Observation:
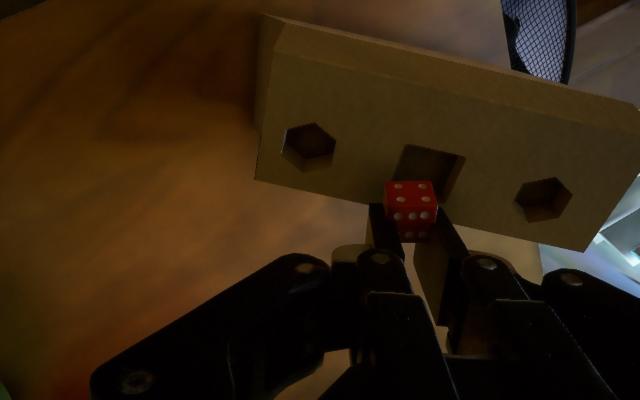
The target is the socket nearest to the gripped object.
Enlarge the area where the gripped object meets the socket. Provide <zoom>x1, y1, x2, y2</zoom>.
<zoom>360, 120, 540, 300</zoom>
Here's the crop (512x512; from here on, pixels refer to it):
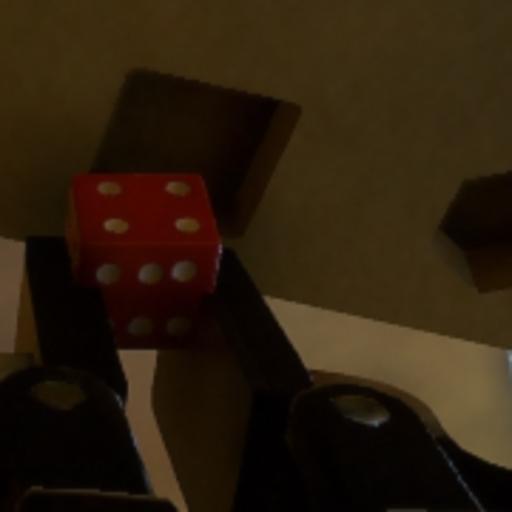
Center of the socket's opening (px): [187, 156]
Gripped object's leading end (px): [129, 224]
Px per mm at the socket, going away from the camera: 7.2
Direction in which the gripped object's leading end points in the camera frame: [0.00, -0.54, 0.84]
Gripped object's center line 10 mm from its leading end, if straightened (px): [132, 279]
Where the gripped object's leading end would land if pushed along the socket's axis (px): [127, 184]
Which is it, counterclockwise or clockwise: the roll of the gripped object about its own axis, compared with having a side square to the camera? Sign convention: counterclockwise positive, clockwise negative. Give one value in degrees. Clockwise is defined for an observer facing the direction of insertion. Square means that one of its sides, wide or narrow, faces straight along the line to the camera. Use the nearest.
-17
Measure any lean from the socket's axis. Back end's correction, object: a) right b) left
b
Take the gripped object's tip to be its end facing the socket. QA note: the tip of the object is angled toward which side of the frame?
Left
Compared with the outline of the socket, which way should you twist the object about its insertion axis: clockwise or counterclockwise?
Twist it clockwise.
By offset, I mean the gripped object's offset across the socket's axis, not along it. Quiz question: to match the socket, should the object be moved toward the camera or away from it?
Toward it
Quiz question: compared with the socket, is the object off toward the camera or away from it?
Away from it
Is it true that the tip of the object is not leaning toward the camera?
Yes
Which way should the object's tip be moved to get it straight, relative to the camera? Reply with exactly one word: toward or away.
toward
